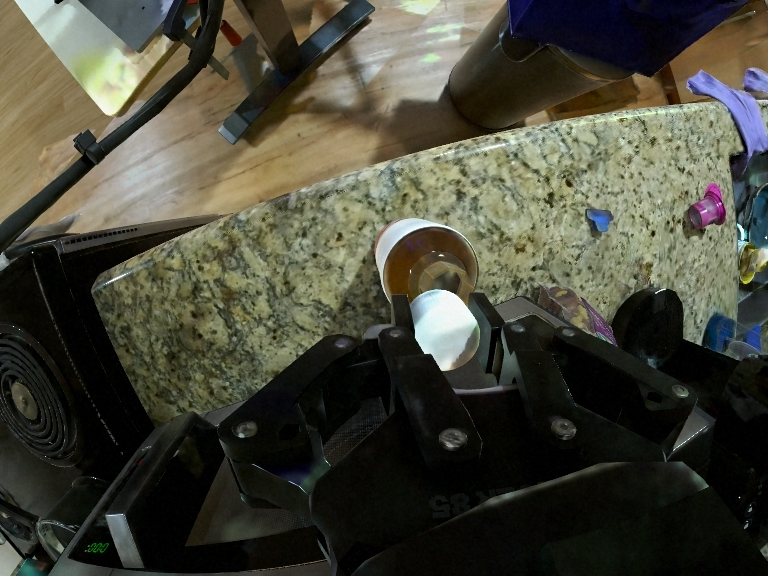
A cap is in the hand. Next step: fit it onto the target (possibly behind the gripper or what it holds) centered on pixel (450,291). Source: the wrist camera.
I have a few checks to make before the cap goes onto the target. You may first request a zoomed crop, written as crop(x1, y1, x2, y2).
crop(370, 260, 520, 410)
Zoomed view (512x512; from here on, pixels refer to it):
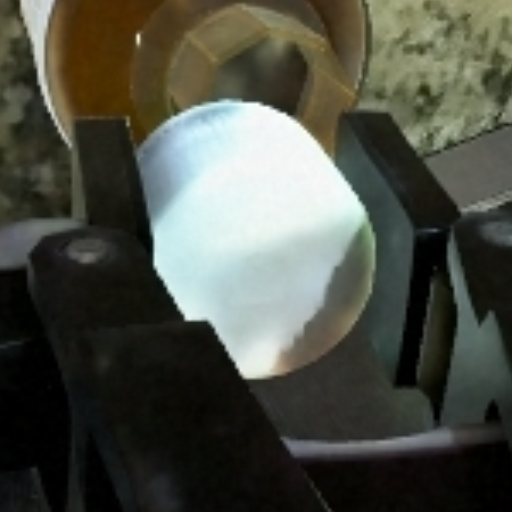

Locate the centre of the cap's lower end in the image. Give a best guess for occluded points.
[226, 205]

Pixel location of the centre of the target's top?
[275, 108]

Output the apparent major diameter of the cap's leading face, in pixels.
218

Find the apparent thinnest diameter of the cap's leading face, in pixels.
199

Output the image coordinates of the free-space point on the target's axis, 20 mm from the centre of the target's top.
[312, 144]

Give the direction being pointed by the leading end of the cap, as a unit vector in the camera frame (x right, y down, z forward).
[-0.02, -0.31, 0.95]

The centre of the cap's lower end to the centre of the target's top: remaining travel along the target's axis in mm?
14.2 mm

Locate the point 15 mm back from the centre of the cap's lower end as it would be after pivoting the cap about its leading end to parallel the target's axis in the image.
[250, 241]

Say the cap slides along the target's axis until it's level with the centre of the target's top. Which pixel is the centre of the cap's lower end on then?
[207, 175]

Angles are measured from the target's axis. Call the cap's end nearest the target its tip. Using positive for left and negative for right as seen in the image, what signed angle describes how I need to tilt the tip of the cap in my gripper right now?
2°

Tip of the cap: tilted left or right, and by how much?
Right by 2°

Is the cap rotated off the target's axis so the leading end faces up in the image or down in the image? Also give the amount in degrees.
5° up

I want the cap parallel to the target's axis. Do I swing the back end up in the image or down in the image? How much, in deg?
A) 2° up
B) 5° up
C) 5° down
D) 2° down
B

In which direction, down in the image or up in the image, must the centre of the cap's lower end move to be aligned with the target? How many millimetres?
10.0 mm up

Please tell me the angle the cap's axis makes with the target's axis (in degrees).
6
